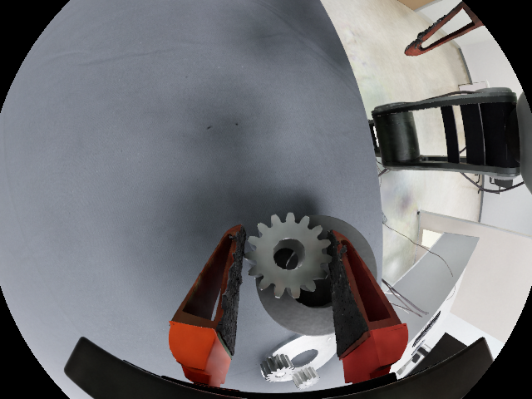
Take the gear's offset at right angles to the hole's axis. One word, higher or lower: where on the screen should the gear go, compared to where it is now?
lower

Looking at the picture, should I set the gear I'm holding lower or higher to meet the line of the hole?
lower

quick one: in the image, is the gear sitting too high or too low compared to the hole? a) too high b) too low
a

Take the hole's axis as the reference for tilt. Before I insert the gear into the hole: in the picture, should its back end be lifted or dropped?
Lifted

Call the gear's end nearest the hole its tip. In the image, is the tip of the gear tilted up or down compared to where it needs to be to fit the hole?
up

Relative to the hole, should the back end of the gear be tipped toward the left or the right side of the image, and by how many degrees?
Toward the left side, 3 degrees

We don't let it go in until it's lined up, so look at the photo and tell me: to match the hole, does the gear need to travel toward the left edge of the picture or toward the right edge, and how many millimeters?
Toward the right edge, 20.9 mm
